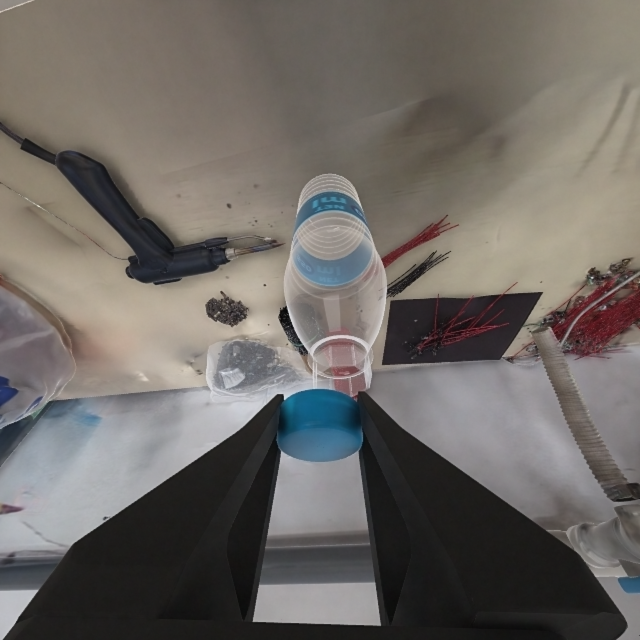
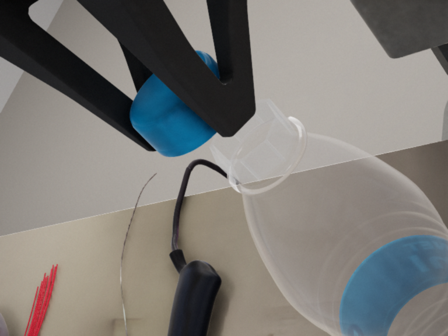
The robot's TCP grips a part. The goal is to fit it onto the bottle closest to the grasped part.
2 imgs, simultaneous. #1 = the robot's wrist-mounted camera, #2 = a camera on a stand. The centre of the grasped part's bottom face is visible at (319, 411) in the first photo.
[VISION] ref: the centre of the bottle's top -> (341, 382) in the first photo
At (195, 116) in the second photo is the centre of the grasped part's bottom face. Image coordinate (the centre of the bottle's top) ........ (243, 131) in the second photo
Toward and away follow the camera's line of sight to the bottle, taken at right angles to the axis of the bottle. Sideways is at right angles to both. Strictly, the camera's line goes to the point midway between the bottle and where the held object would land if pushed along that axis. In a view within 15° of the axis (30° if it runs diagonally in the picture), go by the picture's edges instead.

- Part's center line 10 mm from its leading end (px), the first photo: (319, 435)
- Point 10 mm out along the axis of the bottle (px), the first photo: (343, 403)
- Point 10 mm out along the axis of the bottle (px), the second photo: (224, 111)
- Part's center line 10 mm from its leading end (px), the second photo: (176, 96)
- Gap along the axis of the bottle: 12.1 mm
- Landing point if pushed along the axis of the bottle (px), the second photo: (218, 139)
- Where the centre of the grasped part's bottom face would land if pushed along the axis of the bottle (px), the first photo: (319, 385)
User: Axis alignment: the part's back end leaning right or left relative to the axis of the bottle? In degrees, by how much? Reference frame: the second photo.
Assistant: Right, 1.2 deg
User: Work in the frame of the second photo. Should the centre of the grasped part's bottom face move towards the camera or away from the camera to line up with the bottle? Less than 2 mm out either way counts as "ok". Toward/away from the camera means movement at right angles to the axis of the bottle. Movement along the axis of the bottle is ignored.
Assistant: Towards
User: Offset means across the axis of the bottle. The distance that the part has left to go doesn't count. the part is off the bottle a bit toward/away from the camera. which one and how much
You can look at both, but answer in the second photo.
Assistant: away, 6.7 mm
